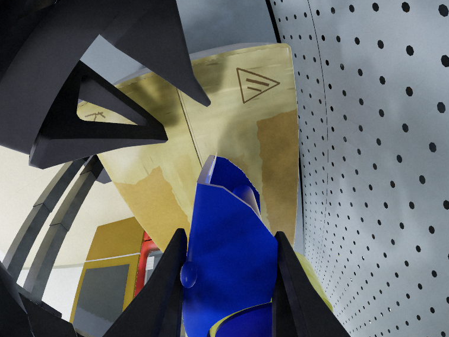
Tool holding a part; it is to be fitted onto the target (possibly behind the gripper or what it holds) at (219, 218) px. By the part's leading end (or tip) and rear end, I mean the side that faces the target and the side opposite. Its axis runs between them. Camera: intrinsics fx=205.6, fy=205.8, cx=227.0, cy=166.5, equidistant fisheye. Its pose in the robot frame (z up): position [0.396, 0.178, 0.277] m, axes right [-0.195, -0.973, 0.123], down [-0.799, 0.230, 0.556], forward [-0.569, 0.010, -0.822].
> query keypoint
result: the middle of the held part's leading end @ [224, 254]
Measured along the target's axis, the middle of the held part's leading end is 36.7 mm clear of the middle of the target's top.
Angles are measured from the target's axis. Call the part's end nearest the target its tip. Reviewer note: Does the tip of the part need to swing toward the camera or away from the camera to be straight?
The tip needs to swing 21° toward the camera.
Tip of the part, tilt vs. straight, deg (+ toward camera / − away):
-21°
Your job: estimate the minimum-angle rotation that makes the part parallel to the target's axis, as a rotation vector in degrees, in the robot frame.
[3, -21, 0]
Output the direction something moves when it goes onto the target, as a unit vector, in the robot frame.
[0.00, 0.00, -1.00]
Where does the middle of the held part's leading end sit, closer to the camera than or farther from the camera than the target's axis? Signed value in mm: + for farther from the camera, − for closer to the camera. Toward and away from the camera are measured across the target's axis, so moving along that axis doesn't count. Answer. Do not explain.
1.8
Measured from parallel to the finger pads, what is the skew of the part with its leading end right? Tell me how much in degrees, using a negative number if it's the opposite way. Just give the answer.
0
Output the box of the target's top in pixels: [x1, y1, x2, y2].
[73, 47, 292, 284]
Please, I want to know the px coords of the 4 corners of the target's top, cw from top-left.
[73, 109], [292, 47], [292, 262], [188, 284]
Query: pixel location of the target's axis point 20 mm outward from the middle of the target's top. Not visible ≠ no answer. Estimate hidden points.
[221, 236]
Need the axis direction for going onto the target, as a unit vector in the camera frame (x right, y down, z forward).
[-0.12, -0.56, 0.82]
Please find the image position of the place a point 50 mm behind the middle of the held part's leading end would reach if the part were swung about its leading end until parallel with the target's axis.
[233, 315]
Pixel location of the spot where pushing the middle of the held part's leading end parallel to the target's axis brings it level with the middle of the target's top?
[219, 219]
